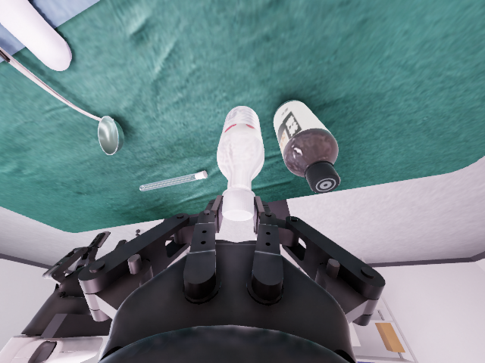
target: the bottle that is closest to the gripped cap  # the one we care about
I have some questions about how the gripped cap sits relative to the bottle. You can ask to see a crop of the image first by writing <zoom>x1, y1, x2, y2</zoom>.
<zoom>170, 150, 270, 250</zoom>
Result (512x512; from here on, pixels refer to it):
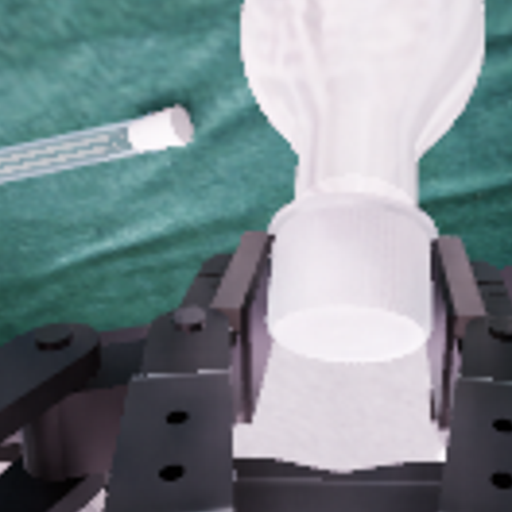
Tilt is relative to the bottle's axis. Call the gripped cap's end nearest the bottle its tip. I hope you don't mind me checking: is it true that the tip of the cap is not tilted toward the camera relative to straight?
No
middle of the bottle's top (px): [354, 218]
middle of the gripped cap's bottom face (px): [353, 235]
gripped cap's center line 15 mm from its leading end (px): [350, 302]
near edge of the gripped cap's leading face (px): [355, 191]
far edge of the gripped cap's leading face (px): [351, 272]
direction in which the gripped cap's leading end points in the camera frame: [0.02, -0.82, 0.57]
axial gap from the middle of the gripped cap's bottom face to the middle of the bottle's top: 5.3 mm
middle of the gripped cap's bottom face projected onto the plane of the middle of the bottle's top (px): [354, 216]
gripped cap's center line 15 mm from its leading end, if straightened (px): [350, 295]
